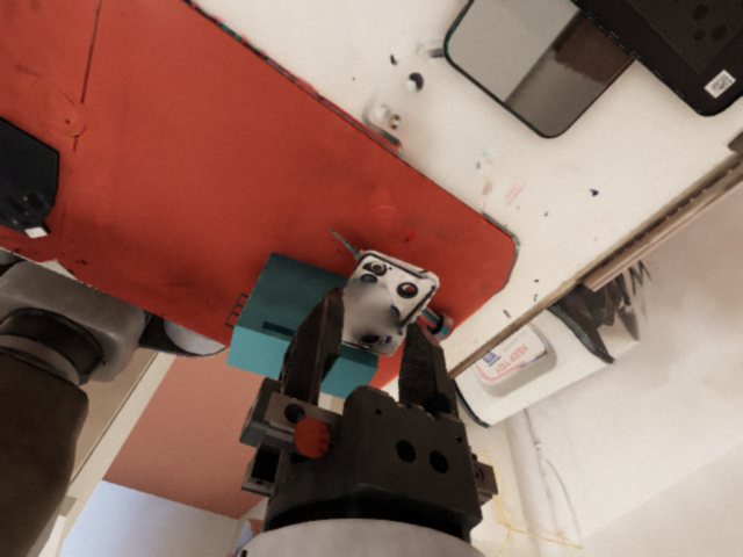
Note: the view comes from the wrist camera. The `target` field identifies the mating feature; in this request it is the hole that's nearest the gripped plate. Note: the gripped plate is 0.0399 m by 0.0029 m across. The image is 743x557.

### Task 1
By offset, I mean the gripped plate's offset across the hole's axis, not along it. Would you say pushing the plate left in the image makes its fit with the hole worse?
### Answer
No
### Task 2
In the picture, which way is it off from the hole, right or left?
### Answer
right
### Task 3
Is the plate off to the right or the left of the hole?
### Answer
It's off to the right.
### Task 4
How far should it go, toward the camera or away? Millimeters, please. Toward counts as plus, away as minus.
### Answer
+8.2 mm
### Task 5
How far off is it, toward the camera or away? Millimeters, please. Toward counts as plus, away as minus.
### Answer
-8.2 mm
